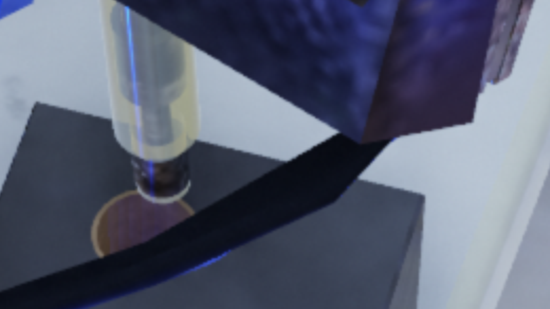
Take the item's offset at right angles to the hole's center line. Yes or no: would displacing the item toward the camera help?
Yes
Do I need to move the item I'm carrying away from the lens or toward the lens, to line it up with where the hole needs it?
I need to move it toward the lens.
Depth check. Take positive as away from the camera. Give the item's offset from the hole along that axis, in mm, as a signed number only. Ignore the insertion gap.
+5.6
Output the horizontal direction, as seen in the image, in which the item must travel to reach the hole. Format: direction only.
left
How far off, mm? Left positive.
-2.1 mm
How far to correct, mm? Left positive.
2.1 mm
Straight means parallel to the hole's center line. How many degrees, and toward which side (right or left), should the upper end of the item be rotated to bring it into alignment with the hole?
3° to the right
